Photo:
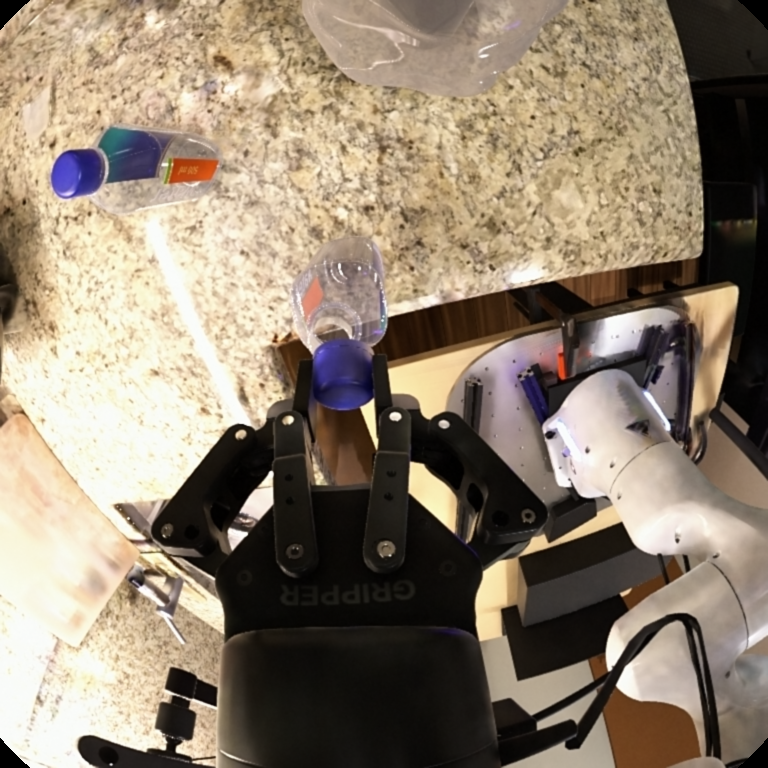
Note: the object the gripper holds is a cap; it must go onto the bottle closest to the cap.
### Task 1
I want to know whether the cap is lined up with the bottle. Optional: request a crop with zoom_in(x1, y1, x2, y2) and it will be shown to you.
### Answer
zoom_in(270, 280, 400, 410)
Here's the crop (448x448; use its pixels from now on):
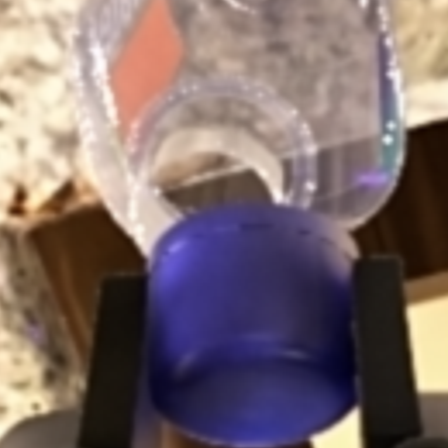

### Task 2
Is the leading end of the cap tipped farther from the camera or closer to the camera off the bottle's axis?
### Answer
Closer

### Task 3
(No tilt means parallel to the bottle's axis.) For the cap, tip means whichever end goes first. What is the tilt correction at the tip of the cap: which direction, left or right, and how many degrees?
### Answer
Right, 9.8°

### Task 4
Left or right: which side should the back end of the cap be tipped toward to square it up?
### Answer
Left

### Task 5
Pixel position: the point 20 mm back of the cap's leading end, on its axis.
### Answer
(256, 385)

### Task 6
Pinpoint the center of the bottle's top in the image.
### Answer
(208, 215)

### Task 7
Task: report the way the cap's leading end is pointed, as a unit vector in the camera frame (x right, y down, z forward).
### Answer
[-0.08, -0.87, 0.49]

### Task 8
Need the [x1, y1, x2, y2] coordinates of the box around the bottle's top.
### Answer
[129, 140, 288, 285]

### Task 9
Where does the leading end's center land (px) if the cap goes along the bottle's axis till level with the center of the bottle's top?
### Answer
(260, 218)

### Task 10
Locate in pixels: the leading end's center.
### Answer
(253, 264)

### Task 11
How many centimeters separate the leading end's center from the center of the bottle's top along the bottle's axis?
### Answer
1.56 cm

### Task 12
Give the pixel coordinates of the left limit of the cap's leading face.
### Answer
(147, 258)
